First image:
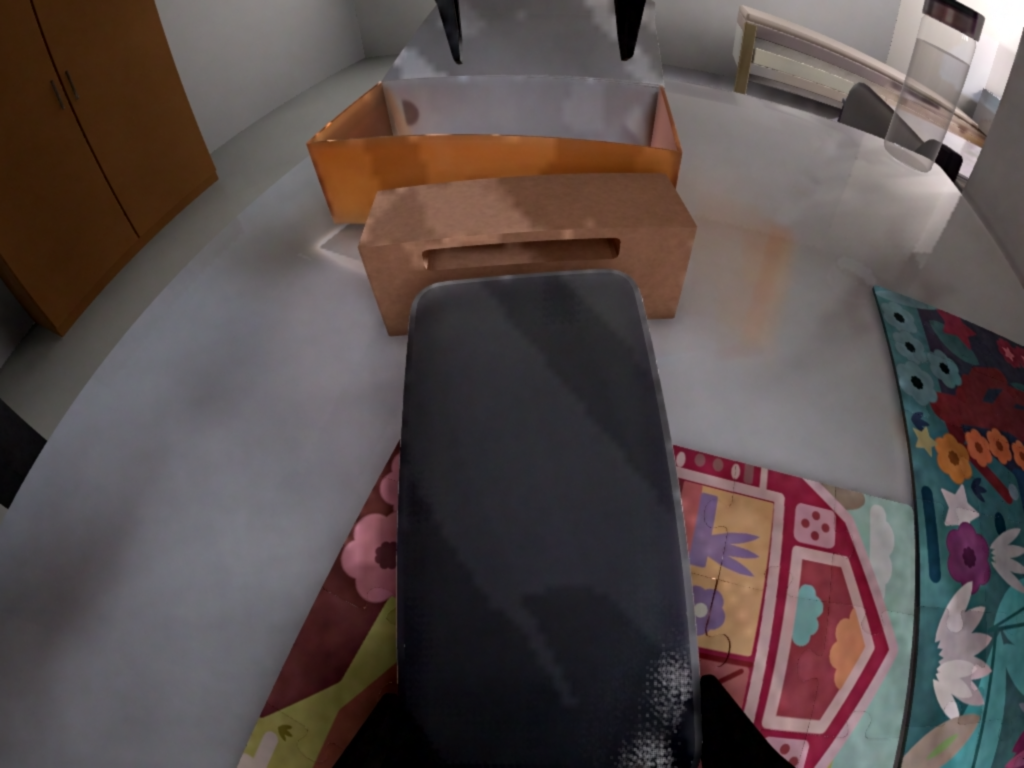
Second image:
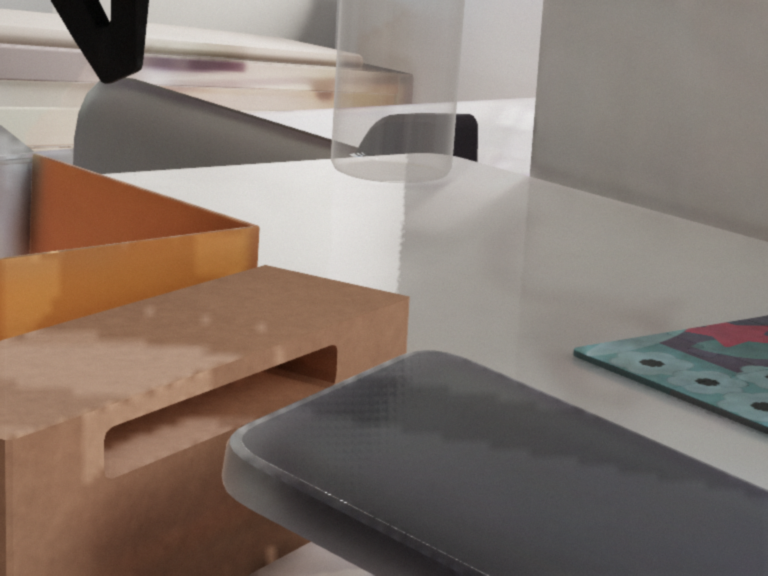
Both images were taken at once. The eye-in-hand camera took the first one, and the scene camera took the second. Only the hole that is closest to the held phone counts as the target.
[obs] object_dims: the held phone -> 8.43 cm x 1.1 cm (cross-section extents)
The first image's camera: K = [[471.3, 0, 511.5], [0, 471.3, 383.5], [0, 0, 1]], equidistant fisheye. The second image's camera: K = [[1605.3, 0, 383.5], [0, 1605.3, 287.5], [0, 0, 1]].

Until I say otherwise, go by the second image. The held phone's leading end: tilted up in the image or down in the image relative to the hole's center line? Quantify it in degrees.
up, 9 degrees

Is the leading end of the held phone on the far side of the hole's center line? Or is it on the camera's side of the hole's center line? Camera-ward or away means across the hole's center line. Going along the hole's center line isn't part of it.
camera's side

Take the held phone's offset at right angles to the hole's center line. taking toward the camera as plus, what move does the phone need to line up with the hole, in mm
-2.9 mm

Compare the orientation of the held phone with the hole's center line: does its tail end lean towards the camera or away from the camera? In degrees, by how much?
away, 4 degrees

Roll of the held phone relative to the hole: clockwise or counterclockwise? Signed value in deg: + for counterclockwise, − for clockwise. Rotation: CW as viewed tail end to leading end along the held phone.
2

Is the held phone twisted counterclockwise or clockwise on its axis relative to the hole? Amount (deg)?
counterclockwise, 2 degrees
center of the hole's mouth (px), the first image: (521, 252)
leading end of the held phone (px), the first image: (523, 280)
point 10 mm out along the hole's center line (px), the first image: (523, 267)
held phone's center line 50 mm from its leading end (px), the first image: (532, 401)
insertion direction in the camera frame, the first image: [-0.04, -0.80, 0.60]
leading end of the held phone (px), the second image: (323, 405)
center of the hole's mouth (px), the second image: (231, 406)
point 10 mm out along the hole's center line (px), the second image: (265, 415)
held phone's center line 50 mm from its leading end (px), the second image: (514, 496)
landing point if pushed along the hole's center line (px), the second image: (230, 380)
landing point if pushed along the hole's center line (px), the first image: (520, 240)

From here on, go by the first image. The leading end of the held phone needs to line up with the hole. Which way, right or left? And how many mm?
right, 0.3 mm
